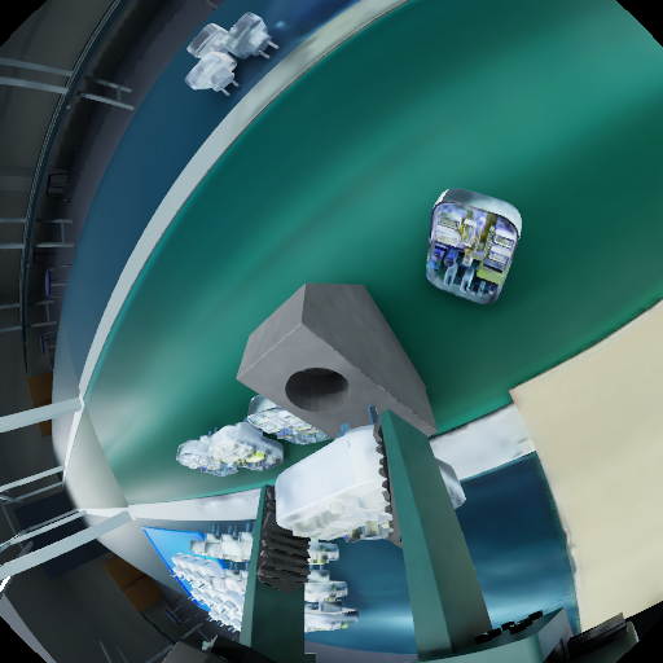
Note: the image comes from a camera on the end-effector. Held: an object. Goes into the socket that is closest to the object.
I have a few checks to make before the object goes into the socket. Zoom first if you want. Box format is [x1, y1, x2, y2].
[210, 210, 520, 520]
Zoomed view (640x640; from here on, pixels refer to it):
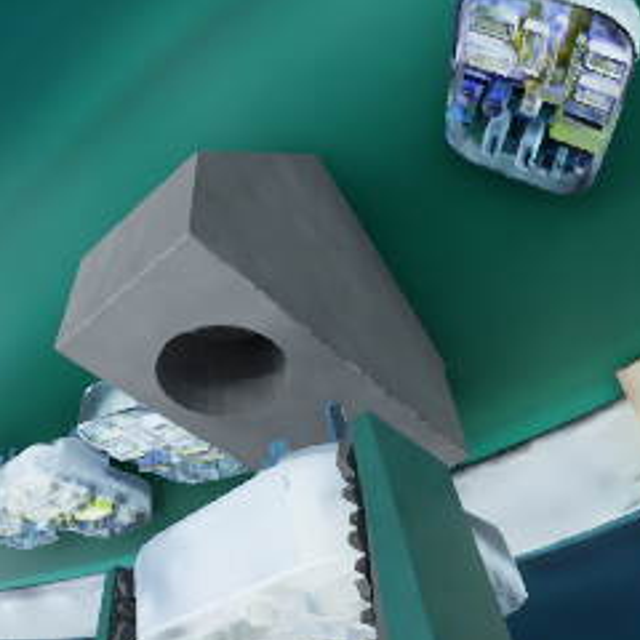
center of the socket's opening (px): (222, 374)
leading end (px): (304, 422)
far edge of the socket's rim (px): (226, 417)
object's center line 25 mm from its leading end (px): (323, 503)
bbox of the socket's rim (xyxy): [155, 325, 290, 416]
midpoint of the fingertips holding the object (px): (260, 534)
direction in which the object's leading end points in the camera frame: [-0.13, -0.59, 0.79]
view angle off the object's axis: 54°
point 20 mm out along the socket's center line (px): (221, 427)
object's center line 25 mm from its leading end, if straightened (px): (311, 504)
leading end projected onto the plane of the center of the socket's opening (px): (298, 358)
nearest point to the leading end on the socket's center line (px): (221, 438)
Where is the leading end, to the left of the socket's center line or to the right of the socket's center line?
right
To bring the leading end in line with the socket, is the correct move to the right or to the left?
left
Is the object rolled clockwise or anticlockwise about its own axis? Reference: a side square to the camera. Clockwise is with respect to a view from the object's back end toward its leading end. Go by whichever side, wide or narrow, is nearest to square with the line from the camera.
anticlockwise
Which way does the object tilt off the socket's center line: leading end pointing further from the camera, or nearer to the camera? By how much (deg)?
1° nearer
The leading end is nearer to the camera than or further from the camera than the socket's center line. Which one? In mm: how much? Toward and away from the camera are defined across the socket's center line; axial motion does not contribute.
5.8 mm nearer
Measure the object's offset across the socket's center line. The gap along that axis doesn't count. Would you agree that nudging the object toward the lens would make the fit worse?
Yes
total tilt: 6°
